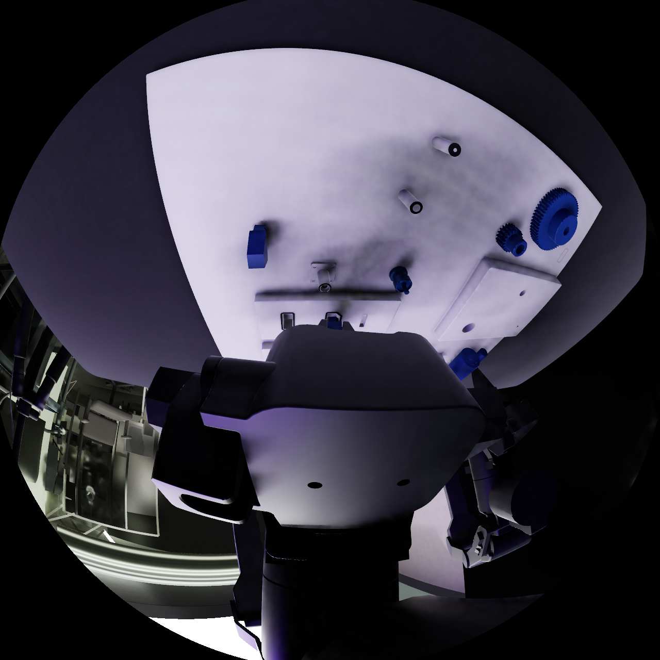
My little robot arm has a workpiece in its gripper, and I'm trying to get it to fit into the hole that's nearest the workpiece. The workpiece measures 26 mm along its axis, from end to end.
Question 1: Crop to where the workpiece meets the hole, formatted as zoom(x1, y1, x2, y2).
zoom(270, 290, 370, 390)
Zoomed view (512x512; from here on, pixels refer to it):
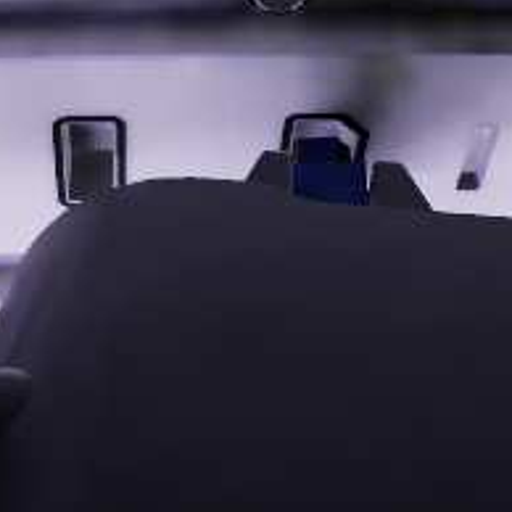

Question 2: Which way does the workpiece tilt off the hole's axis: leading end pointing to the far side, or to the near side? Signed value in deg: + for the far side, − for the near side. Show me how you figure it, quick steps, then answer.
Leading end at (325, 180)
10 mm back along its center line: (326, 218)
If it were straight, that would be at (333, 231)
The difference has a component of 11.7 px to the near side
At about 3.71 px/mm, that's 11.7 / 3.71 = 3.2 mm
Its rear end leans asin(3.2 / 10) = 19° that way, so its leading end points to the far side
Answer: 19

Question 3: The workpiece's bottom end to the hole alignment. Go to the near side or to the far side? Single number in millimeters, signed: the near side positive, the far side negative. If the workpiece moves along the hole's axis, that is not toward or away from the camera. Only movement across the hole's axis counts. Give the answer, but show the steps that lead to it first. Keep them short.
Leading end at (325, 180), hole at (321, 159)
Gap along the axis ≈ 4.7 mm
Pushed straight in, it lands at (322, 157)
Its miss has a component of 1.1 px to the near side
Scale that way ≈ 3.8 px/mm
Offset = 1.1 / 3.8 = 0.3 mm
Answer: -0.3
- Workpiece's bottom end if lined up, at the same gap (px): (325, 182)
